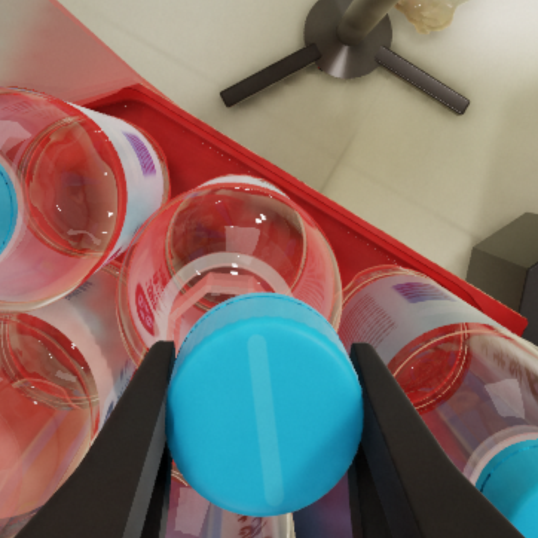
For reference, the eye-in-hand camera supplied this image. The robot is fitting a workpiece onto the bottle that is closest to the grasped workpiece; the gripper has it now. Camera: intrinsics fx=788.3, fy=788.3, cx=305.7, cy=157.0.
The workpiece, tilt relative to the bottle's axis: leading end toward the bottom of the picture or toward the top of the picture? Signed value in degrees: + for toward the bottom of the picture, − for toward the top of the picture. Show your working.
Leading end at (261, 380)
20 mm back along its center line: (265, 419)
If it were straight, that would be at (264, 419)
The difference has a component of 0.2 px toward the top of the picture
At about 7.02 px/mm, that's 0.2 / 7.02 = 0.0 mm
Its rear end leans asin(0.0 / 20) = 0° that way
So: 0
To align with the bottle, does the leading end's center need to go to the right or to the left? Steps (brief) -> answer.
Leading end at (261, 380), bottle at (224, 344)
Gap along the axis ≈ 22.2 mm
Pushed straight on, it lands at (259, 348)
Its miss has a component of 35.6 px to the right
Scale that way ≈ 5.13 px/mm
Offset = 35.6 / 5.13 = 6.9 mm
So: left
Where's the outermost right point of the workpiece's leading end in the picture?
(349, 378)
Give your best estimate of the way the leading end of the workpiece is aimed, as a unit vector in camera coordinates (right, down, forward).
[-0.08, 0.01, 1.00]
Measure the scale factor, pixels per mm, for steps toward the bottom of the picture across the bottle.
5.1
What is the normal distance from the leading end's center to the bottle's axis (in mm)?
7.0 mm
